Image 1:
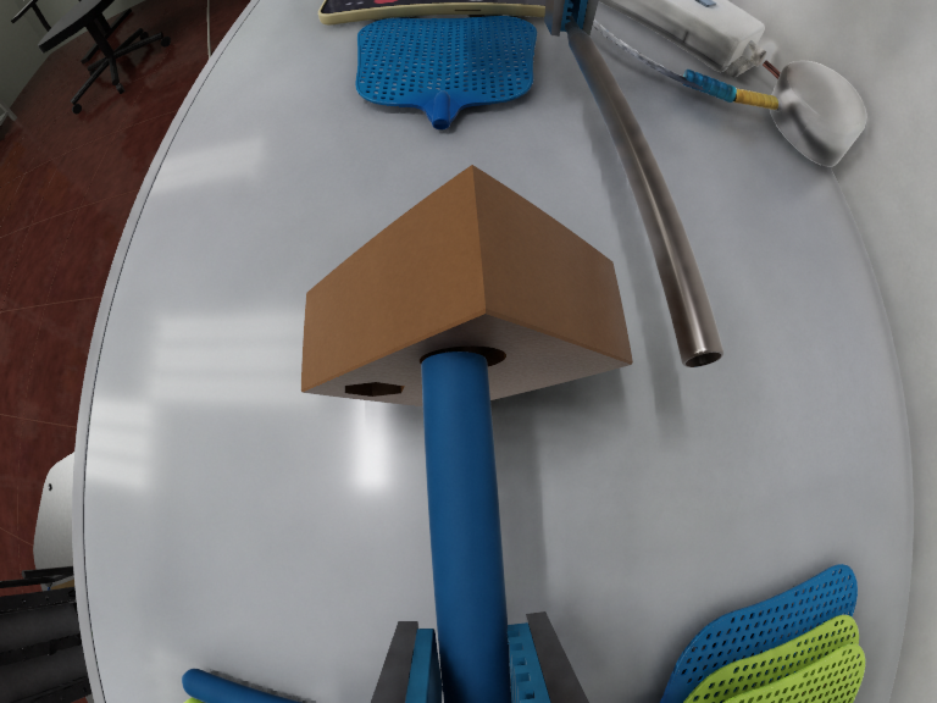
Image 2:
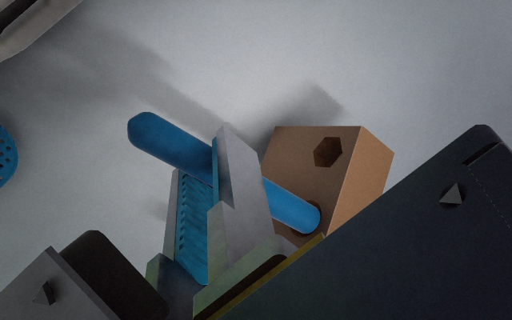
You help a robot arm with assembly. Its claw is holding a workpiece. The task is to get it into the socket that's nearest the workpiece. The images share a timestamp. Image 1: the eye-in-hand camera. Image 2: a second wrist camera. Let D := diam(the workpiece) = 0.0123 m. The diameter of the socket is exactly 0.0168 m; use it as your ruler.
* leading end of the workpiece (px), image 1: (454, 361)
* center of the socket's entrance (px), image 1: (462, 359)
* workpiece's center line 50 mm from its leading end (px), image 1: (473, 633)
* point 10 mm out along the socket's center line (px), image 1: (466, 410)
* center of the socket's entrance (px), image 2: (305, 218)
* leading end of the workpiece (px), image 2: (308, 219)
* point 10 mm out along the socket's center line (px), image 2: (290, 210)
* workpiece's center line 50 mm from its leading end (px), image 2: (227, 175)
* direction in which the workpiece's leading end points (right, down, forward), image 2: [0.64, 0.39, 0.66]
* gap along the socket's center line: 1.1 mm
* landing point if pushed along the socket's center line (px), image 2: (310, 220)
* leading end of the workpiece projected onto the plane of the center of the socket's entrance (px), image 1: (453, 356)
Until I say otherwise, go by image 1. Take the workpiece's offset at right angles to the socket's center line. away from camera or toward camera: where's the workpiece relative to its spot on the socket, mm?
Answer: toward camera, 2.6 mm
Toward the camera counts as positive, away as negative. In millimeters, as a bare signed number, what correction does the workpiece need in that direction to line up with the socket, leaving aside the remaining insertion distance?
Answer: -2.6
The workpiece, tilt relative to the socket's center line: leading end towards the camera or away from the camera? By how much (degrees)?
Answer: away, 2°
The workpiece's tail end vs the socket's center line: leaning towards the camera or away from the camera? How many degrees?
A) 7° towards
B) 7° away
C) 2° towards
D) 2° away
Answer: C
